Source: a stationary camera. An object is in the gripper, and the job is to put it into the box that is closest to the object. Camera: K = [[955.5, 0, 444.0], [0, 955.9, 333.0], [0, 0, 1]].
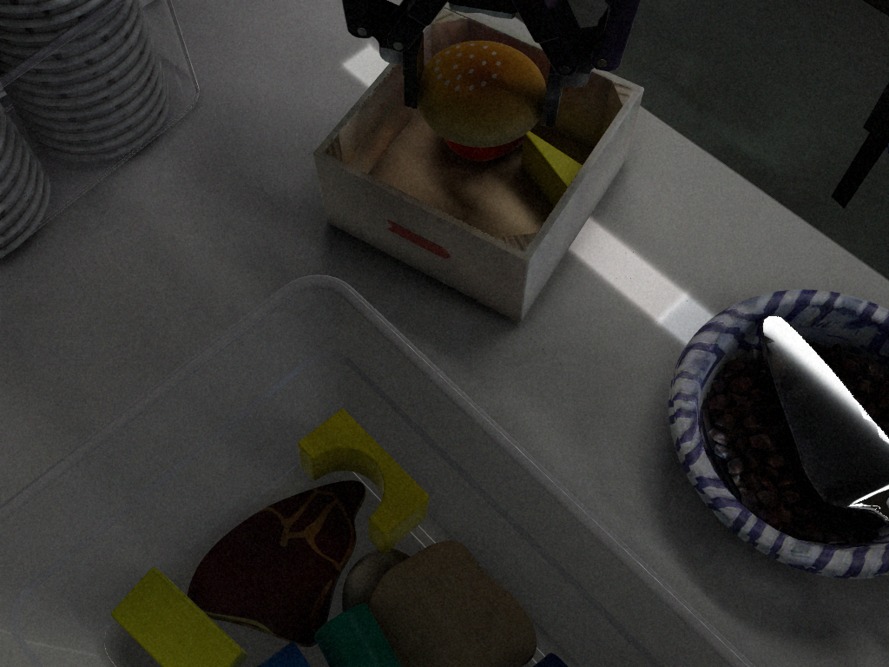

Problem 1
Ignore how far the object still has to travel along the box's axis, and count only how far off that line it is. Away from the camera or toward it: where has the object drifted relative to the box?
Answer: Away from it

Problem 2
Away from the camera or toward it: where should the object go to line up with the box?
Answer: Toward it

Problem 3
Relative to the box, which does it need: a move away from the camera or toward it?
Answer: toward
